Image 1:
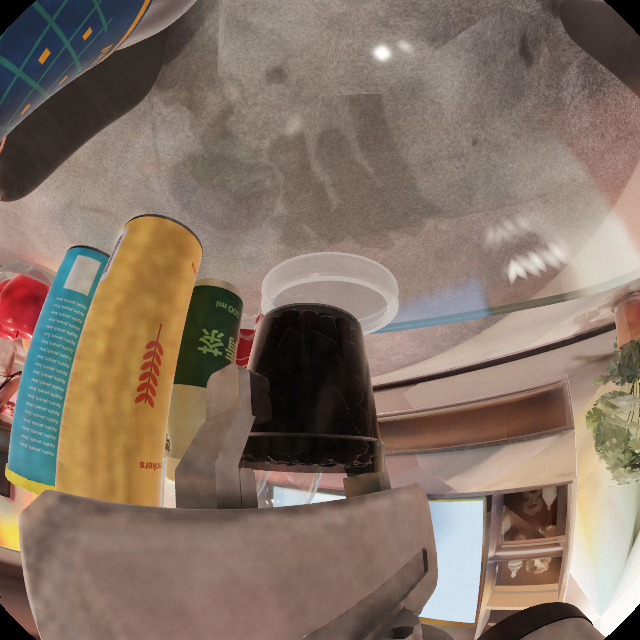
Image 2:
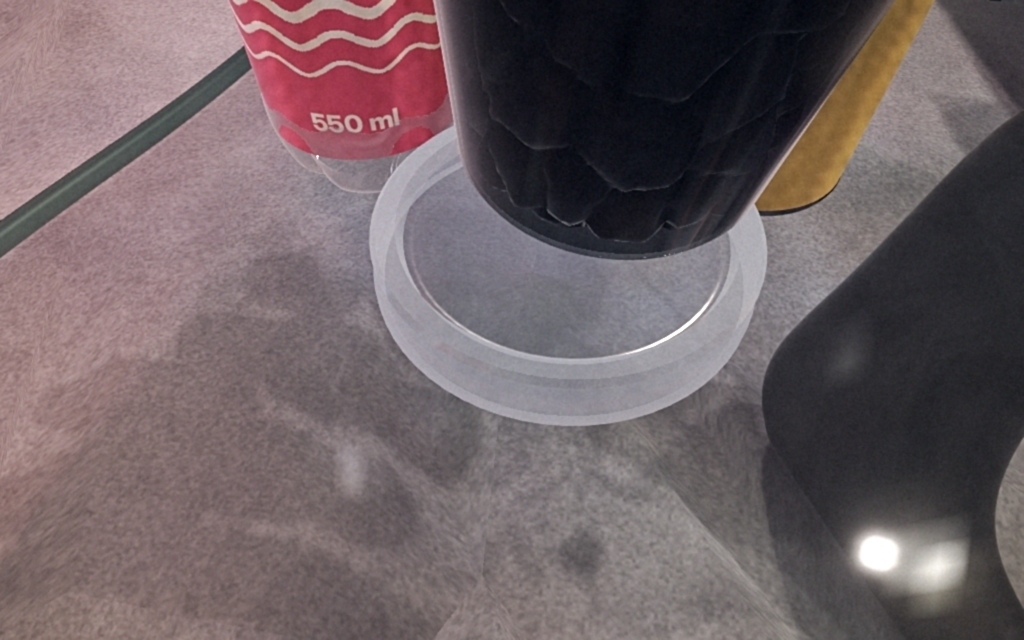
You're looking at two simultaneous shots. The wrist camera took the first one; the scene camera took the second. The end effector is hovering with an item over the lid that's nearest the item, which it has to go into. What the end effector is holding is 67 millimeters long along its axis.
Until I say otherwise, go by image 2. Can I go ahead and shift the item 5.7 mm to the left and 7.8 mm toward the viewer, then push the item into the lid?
No. Tilt the item's tail end 3° to the left and 2° away from the viewer, pivoting on its leading end. Then make that move, and push it straight in.
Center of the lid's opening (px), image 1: (329, 313)
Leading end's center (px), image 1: (309, 330)
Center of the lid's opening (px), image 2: (566, 216)
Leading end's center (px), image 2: (608, 148)
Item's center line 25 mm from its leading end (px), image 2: (639, 5)
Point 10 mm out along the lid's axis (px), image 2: (571, 171)
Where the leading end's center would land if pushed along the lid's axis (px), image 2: (602, 189)
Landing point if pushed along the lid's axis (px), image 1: (310, 313)
